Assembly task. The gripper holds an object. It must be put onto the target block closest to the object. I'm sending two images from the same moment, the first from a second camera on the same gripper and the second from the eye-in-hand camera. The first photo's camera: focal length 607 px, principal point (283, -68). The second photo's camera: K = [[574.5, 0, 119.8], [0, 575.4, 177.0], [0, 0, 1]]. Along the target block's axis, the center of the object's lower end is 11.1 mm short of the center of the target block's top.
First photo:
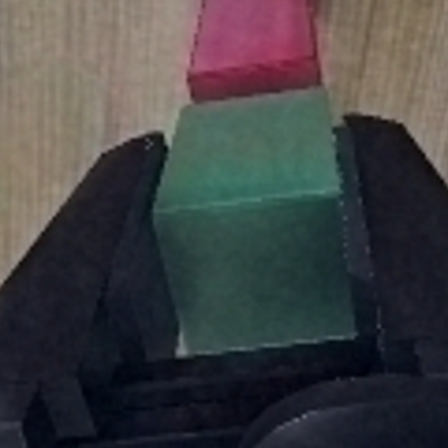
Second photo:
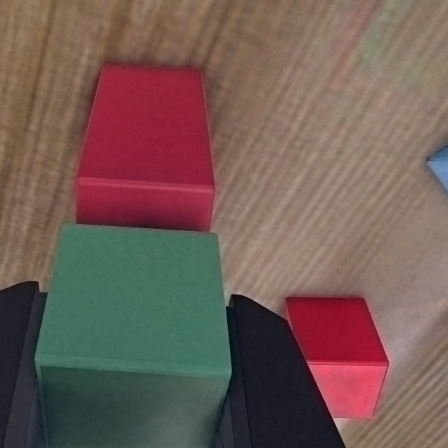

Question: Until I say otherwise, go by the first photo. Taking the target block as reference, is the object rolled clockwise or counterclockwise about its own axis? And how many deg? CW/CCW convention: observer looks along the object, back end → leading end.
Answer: 0.3° clockwise
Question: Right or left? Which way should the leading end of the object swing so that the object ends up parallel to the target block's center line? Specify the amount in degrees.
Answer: 1.2° left
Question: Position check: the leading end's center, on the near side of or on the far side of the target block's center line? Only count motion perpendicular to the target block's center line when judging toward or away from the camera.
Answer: near side
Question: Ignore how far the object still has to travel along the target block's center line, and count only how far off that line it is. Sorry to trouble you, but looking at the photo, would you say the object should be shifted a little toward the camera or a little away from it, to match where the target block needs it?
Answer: away
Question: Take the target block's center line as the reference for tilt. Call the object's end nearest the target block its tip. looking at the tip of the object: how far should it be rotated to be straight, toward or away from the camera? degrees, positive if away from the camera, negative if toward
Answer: -4.7°
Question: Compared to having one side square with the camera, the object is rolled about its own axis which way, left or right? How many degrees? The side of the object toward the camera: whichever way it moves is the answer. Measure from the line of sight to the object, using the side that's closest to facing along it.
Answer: 10.7° left
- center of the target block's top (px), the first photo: (262, 124)
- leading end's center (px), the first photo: (264, 156)
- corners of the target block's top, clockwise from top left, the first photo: (183, 78), (319, 58), (336, 167), (210, 184)
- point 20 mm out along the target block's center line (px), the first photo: (262, 193)
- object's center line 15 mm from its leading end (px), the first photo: (262, 210)
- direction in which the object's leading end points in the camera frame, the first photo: [-0.01, -0.29, 0.96]
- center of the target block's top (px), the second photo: (141, 239)
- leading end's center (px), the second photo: (136, 278)
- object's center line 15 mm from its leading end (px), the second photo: (133, 341)
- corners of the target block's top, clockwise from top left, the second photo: (73, 179), (217, 188), (202, 292), (76, 283)
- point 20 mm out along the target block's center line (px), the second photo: (137, 308)
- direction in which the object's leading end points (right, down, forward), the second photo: [0.06, -0.62, 0.78]
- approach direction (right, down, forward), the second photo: [0.07, -0.56, 0.83]
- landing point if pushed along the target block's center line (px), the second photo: (138, 242)
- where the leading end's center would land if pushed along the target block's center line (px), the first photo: (264, 120)
